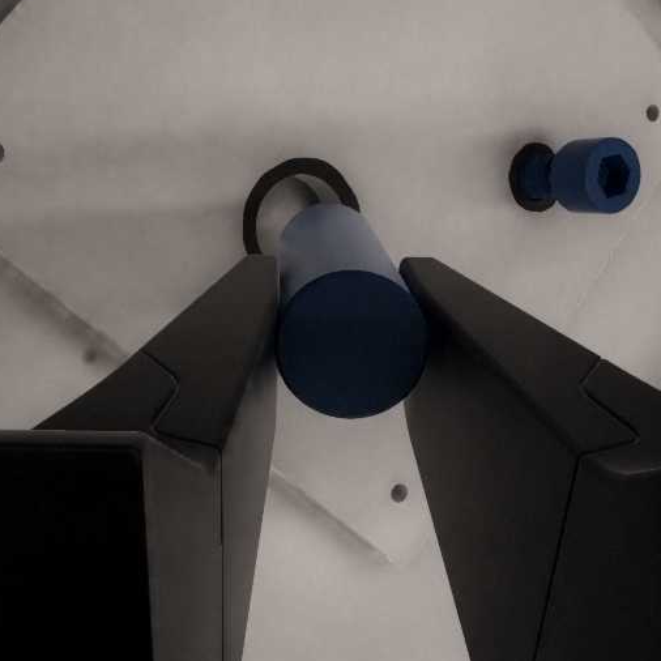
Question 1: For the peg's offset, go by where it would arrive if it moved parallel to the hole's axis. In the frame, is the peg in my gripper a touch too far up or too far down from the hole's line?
down
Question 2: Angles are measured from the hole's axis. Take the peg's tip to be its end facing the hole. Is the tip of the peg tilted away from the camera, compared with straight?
Yes
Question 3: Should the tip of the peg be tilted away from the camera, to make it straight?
No
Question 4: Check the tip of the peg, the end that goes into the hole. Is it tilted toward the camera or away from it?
Away from it
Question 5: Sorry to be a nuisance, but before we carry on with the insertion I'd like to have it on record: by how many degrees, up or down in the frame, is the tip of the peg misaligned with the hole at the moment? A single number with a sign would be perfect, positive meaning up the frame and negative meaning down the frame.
+10°
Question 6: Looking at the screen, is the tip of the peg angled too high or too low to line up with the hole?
Too high
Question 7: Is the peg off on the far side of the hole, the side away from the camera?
Yes
